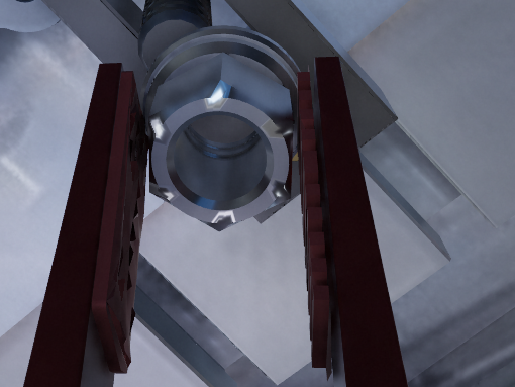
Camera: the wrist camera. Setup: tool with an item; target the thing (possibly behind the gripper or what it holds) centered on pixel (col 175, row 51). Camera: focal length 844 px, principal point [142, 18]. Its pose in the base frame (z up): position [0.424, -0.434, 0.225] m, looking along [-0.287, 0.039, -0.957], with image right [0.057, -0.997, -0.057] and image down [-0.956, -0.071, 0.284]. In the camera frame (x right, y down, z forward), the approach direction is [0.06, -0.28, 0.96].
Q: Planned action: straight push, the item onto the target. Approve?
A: No. Tilt the item's back end 4° to the right, pivoting on its leading end. Move the item 9 mm to the left and 10 mm nearer to the camera. Then slide it straight on.
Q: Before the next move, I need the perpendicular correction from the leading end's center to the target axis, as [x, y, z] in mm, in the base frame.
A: [9.4, 10.0, 0.0]
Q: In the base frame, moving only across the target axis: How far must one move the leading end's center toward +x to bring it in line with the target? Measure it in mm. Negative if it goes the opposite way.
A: +9
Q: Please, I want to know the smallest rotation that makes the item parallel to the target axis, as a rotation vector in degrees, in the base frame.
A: [4, -1, 0]
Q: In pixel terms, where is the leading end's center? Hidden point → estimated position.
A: [223, 106]
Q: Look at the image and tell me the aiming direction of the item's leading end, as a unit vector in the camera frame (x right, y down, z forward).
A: [0.12, -0.26, 0.96]
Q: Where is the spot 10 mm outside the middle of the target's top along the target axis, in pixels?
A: [174, 68]
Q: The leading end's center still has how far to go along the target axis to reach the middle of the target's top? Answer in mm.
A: 3 mm
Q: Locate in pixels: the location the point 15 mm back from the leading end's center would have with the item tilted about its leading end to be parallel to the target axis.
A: [226, 139]
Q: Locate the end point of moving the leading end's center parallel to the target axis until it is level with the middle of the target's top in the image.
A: [223, 100]
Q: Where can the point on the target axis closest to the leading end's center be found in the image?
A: [174, 55]
